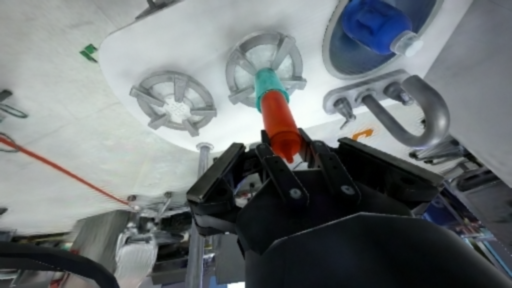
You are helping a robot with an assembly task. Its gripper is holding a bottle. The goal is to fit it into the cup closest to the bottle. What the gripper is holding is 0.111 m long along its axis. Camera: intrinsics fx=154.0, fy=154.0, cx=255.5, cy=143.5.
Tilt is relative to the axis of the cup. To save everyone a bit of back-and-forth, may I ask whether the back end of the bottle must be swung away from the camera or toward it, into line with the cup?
Away
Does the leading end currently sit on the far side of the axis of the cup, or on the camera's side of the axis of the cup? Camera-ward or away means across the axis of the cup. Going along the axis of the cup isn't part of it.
Camera's side
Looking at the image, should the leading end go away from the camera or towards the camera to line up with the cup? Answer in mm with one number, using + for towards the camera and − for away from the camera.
-5.6
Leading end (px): (272, 102)
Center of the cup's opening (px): (272, 103)
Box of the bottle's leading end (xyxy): [260, 89, 285, 113]
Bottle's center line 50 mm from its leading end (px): (278, 121)
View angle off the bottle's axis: 28 deg
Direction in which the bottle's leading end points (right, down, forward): [-0.05, -0.66, 0.75]
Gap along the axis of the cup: 4.0 mm
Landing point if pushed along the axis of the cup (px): (272, 100)
